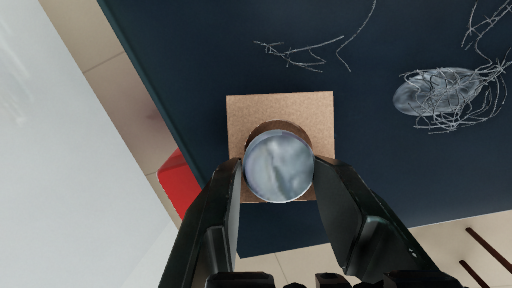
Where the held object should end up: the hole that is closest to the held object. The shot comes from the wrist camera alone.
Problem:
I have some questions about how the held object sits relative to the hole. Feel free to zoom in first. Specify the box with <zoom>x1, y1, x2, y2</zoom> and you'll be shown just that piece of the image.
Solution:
<zoom>190, 70, 360, 240</zoom>
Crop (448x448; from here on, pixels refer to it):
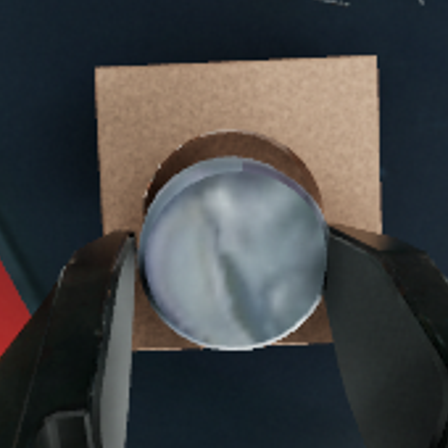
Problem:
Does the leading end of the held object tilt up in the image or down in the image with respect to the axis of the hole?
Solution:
Up
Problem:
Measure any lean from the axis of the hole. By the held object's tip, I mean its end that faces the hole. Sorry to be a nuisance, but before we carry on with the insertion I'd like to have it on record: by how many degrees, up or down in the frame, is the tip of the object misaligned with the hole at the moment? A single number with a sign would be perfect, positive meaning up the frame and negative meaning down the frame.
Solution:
+7°
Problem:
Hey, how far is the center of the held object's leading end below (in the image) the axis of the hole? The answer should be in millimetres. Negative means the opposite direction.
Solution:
4.1
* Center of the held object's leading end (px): (228,243)
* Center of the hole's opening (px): (232,221)
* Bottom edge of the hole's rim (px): (232,312)
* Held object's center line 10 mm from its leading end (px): (233,256)
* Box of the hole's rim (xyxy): [141, 129, 324, 311]
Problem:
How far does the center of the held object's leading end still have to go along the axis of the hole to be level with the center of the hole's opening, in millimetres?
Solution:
Hard to tell when looking along the axis: roughly 0 to 7 mm. A side view would help.
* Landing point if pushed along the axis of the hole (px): (226,239)
